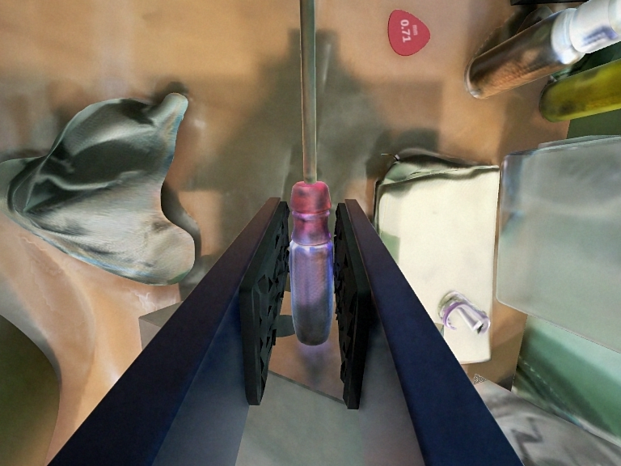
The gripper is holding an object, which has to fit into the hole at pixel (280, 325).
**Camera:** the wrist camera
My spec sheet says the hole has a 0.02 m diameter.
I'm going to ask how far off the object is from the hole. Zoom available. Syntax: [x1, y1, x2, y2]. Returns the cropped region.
[210, 160, 450, 400]
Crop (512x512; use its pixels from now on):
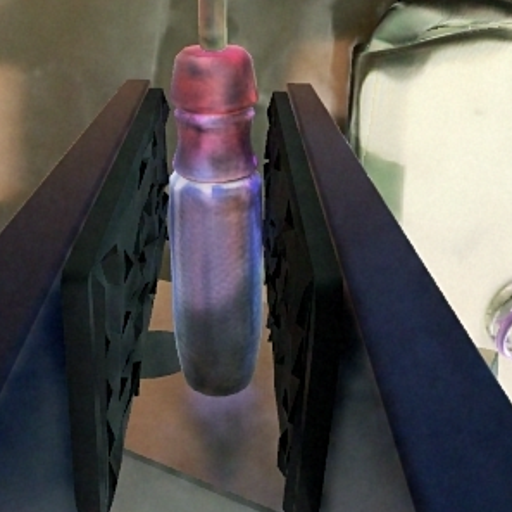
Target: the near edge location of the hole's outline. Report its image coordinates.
[147, 378]
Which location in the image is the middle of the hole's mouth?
[149, 352]
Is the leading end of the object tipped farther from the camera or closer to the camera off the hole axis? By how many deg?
13 degrees farther
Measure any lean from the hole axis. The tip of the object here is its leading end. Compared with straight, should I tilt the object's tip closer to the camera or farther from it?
Closer to the camera.
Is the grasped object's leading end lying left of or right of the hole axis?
Right
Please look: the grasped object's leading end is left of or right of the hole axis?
Right
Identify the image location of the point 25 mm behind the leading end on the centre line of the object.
[216, 249]
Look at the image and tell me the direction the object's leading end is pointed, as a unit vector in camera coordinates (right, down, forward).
[0.02, 0.93, 0.36]
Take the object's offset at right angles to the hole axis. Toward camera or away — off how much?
13 mm toward the camera.
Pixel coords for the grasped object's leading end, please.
[218, 376]
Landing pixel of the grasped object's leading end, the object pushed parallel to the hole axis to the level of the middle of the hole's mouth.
[219, 384]
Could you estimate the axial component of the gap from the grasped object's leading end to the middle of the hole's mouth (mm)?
1
